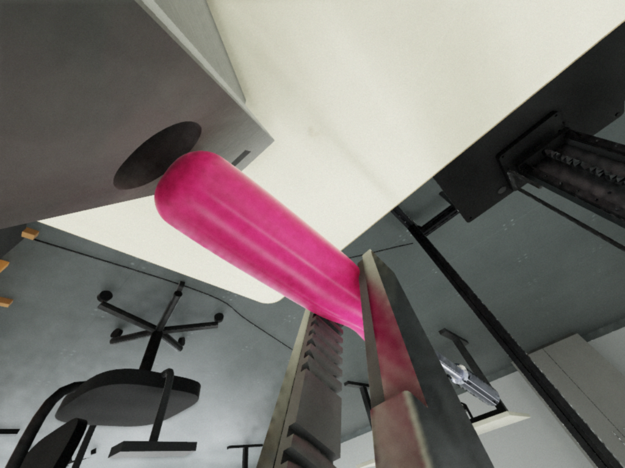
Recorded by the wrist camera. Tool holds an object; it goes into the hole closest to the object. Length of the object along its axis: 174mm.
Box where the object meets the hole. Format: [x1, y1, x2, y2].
[50, 60, 400, 410]
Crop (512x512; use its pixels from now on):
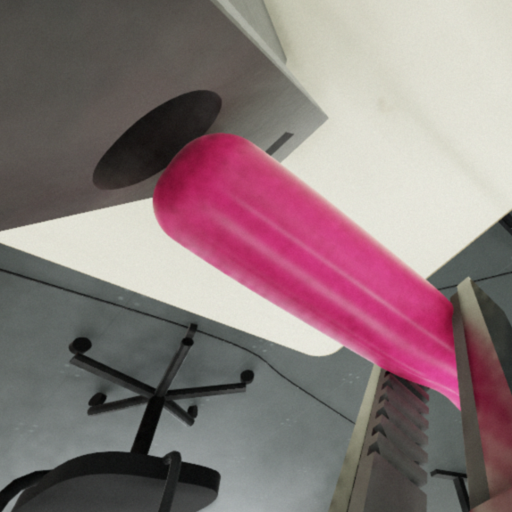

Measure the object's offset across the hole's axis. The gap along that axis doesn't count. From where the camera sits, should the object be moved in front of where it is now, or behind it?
in front

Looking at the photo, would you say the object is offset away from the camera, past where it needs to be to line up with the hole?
Yes
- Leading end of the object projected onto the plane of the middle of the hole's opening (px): (163, 152)
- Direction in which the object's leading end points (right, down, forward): [-0.73, -0.57, -0.37]
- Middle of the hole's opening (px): (163, 141)
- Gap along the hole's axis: 1.9 mm

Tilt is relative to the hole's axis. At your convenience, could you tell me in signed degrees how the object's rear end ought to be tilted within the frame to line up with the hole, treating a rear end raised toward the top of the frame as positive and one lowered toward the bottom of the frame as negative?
-10.8°
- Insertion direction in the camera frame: [-0.64, -0.72, -0.26]

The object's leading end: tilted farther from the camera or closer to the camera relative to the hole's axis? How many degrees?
Closer, 4.3 degrees
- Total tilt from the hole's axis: 11.6 degrees
